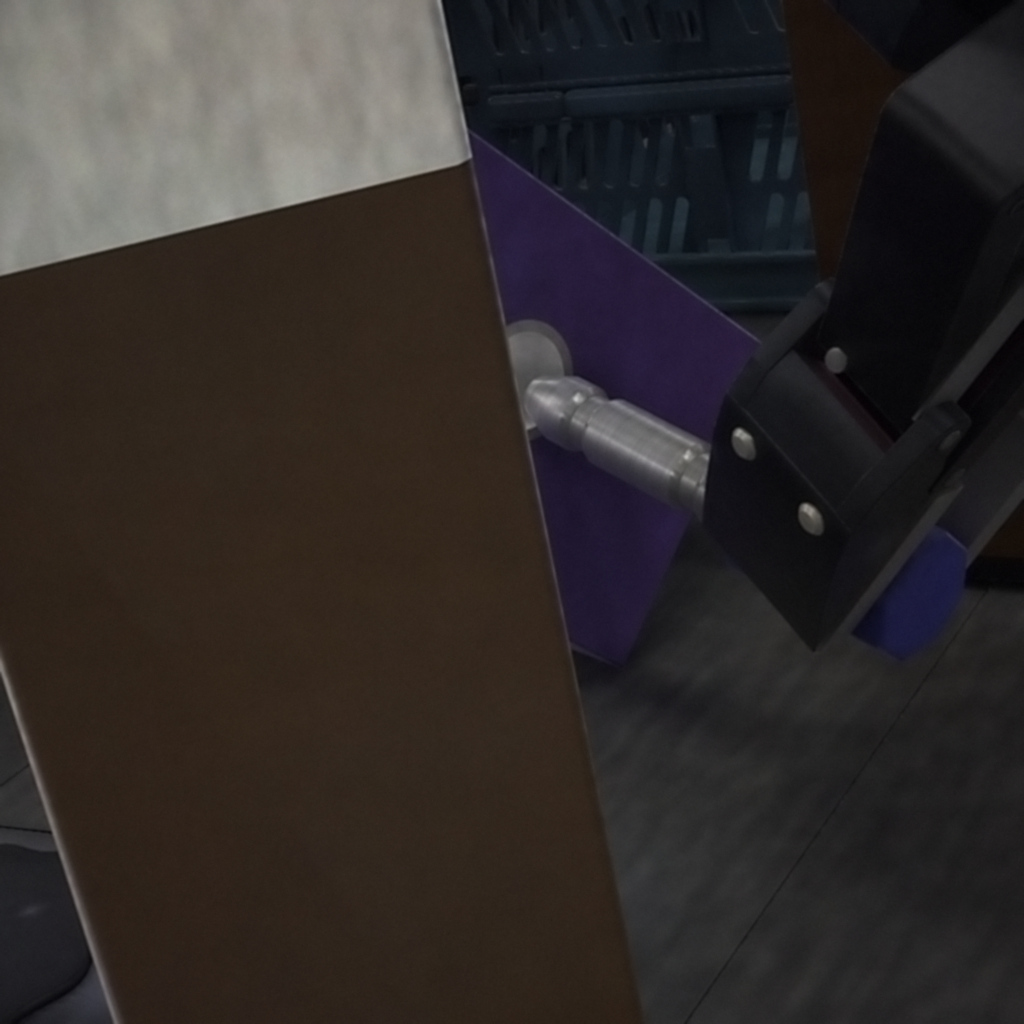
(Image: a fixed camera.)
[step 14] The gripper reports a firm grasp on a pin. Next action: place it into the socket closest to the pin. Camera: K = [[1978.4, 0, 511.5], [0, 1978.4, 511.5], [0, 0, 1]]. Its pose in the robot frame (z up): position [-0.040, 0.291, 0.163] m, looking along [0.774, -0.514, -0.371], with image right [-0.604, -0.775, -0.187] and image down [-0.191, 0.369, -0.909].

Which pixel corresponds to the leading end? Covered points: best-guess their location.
(537, 394)

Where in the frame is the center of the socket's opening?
(524, 381)

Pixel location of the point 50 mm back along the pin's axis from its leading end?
(747, 505)

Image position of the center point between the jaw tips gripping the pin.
(834, 549)

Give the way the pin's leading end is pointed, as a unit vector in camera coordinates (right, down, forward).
[-0.67, -0.39, 0.63]

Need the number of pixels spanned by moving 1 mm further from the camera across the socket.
4.4

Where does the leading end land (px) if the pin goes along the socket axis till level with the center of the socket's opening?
(525, 391)

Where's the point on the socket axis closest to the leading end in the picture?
(536, 383)

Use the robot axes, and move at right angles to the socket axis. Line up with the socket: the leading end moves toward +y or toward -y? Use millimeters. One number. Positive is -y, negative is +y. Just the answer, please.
0.3

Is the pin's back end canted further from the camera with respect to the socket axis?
Yes

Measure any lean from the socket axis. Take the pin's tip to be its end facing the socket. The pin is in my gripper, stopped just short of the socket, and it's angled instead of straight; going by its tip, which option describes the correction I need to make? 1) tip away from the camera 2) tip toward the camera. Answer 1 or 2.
1

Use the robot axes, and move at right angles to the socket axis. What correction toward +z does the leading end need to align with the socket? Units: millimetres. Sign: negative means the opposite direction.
1.9

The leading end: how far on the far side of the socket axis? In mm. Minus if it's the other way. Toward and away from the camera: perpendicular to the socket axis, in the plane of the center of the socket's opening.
0.7

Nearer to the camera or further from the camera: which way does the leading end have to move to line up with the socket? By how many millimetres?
Nearer, 0.7 mm

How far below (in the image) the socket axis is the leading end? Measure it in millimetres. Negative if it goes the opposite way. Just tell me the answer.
1.8

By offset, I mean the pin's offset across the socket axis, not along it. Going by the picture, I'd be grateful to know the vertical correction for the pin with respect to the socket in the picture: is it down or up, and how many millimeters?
Up, 1.8 mm

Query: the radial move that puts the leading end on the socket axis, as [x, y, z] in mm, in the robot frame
[0.0, -0.3, 1.9]

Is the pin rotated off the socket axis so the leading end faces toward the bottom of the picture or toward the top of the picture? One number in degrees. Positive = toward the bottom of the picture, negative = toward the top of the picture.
-11

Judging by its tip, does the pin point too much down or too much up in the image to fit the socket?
up

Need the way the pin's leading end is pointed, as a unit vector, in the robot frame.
[0.97, 0.04, 0.25]
